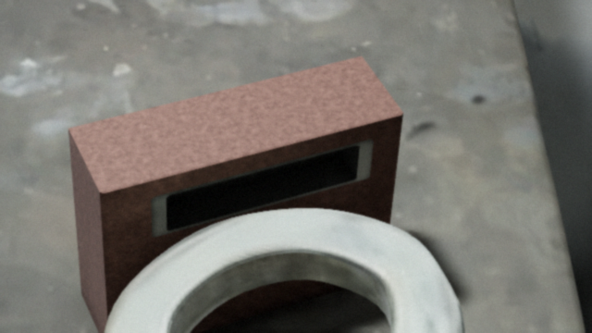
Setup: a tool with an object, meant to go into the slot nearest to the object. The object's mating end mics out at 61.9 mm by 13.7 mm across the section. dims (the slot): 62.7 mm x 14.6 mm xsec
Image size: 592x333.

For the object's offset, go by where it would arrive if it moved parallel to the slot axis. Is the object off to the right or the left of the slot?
It's off to the left.
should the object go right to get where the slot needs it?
yes
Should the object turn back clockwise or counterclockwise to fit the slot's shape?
clockwise
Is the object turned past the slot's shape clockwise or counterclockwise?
counterclockwise
